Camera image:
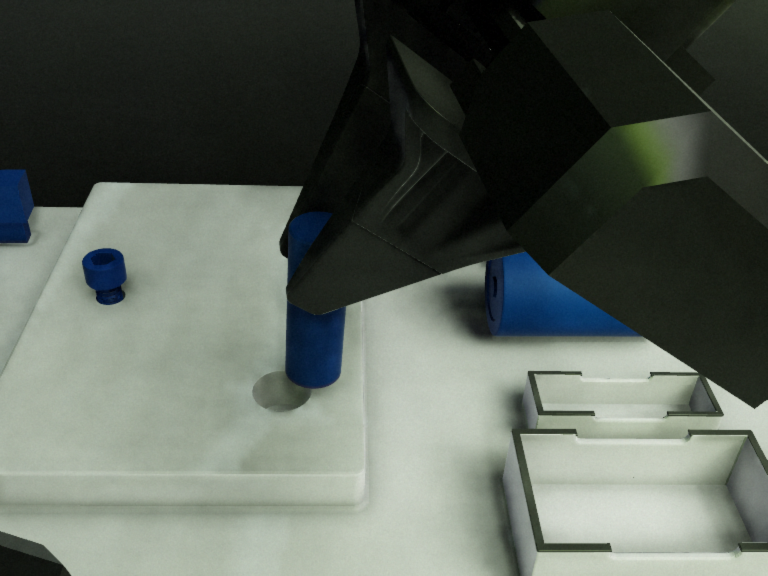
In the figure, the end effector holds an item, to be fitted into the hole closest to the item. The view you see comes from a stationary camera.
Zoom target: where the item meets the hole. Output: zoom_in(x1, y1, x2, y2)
zoom_in(240, 260, 440, 460)
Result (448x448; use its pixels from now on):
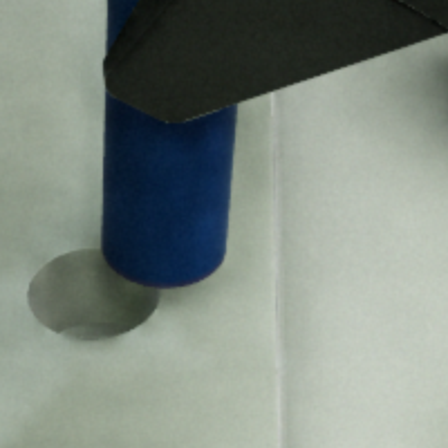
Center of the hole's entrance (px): [94, 291]
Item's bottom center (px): [164, 247]
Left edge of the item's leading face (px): [101, 247]
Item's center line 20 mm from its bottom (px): [170, 126]
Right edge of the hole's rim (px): [160, 288]
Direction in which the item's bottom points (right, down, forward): [-0.09, 0.80, 0.60]
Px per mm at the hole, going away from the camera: 5.4
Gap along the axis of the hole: 4 mm
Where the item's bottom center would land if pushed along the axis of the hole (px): [164, 273]
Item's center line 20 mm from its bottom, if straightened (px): [162, 126]
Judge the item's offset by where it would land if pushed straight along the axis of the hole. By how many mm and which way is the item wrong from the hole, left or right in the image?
9 mm right
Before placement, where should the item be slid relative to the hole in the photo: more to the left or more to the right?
It should be slid more to the left.
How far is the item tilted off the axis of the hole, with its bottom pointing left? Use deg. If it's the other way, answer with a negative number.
3
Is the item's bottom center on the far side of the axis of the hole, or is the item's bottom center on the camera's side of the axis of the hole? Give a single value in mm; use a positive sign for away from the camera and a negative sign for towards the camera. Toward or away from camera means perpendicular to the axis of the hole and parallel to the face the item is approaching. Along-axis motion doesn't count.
3
